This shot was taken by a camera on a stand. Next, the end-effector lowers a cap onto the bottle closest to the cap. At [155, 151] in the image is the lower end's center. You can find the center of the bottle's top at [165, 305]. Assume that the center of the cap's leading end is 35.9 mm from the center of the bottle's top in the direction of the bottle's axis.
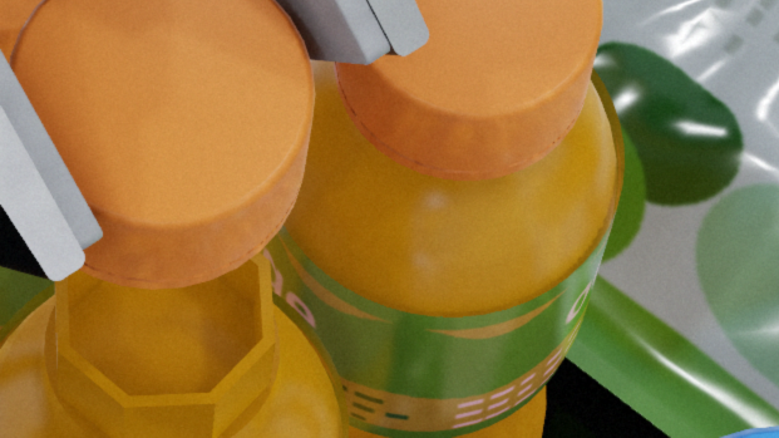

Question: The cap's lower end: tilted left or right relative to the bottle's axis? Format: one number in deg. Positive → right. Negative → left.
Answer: -1
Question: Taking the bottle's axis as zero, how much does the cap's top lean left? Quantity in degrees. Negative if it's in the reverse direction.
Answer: -1
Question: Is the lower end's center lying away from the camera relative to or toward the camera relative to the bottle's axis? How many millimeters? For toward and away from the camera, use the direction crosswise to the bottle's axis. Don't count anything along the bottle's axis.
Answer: 2.4 mm away
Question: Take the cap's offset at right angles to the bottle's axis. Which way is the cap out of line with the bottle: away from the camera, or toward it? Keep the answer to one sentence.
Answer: It is out of line away from the camera.
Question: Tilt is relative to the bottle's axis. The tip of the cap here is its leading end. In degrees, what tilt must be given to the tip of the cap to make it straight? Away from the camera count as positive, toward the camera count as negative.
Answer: -3°
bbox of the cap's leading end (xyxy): [4, 16, 303, 289]
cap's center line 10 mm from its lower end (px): [159, 114]
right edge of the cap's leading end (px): [304, 159]
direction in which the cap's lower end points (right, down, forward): [-0.16, 0.41, 0.90]
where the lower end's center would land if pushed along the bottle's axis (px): [148, 285]
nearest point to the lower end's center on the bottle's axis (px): [172, 172]
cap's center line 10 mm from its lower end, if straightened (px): [157, 109]
